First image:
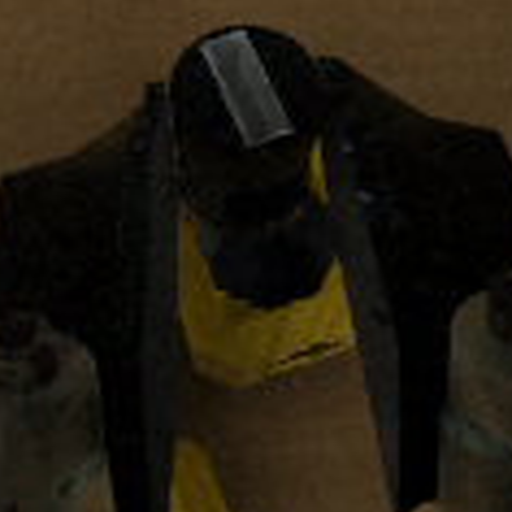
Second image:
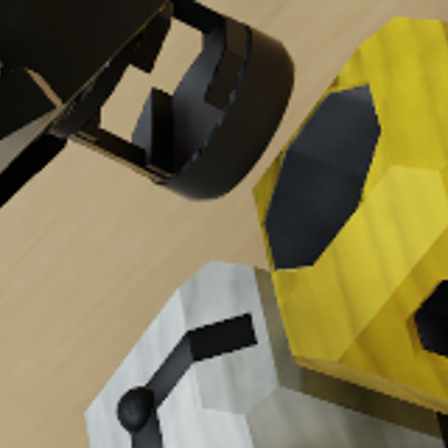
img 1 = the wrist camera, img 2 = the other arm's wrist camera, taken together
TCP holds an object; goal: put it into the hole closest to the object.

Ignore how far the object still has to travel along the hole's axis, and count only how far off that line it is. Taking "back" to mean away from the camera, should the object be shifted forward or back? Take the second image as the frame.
forward
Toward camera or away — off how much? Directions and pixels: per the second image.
6.1 mm away from the camera.
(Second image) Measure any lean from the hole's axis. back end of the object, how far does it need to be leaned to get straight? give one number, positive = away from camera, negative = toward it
-6°
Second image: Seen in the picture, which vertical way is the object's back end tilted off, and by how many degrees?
Up, 7°
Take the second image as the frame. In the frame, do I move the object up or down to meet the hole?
down
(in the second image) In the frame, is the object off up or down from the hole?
up
